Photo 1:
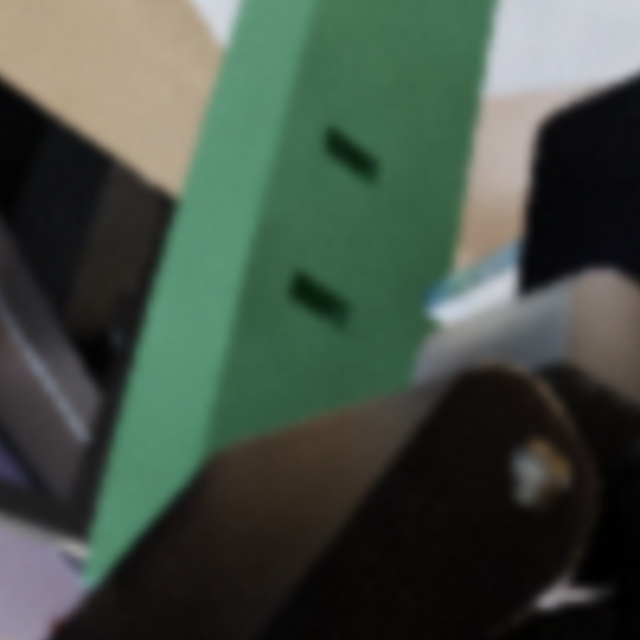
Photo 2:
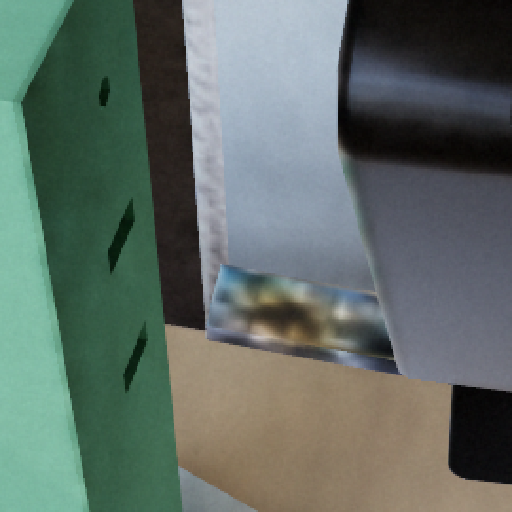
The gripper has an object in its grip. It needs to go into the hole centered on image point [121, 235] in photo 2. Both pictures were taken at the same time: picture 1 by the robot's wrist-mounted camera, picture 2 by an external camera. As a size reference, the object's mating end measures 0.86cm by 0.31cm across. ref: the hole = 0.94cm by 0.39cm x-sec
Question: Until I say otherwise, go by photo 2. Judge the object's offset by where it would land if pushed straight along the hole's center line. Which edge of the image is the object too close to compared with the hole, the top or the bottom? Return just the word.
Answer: bottom
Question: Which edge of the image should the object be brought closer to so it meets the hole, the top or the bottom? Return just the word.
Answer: top
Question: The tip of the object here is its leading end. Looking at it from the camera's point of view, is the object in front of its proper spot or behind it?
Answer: front
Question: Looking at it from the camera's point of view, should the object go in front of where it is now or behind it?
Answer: behind
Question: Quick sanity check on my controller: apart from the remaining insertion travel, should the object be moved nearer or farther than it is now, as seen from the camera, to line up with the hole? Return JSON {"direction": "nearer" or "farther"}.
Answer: {"direction": "farther"}
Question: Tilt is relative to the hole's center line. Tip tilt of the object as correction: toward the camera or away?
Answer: As correction, the tip should be tilted 6° away from the camera.
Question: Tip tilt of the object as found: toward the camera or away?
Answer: As found, the tip is tilted 6° toward the camera.
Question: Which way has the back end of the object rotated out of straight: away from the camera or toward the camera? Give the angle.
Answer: Away from the camera, 6°
